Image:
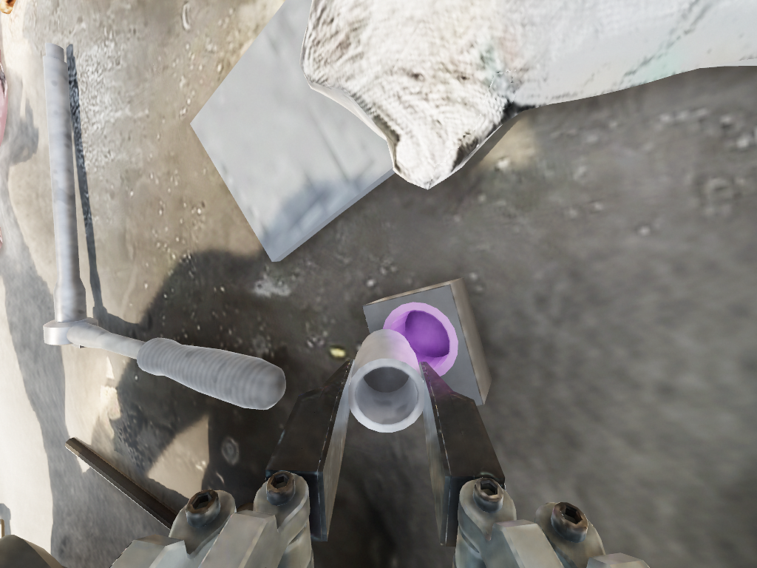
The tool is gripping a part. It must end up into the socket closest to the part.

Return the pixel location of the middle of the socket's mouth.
x=417, y=341

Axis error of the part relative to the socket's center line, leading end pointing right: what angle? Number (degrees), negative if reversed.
-25

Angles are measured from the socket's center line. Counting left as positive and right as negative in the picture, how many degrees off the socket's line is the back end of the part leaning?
-25°

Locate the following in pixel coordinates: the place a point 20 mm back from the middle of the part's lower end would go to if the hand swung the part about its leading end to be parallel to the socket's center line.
x=365, y=369

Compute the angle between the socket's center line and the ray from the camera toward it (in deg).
26°

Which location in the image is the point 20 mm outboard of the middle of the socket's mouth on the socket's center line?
x=402, y=354

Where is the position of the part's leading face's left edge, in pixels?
x=359, y=353

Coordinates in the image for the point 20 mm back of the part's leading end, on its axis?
x=386, y=371

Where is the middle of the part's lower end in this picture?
x=385, y=353

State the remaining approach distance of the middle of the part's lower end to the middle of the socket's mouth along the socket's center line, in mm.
13 mm

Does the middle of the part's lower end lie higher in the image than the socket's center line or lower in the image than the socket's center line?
Lower

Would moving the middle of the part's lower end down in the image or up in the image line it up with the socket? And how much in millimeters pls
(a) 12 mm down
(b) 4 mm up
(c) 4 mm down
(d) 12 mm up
b

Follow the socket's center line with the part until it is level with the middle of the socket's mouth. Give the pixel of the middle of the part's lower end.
x=396, y=345

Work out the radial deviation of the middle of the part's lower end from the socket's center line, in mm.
12 mm
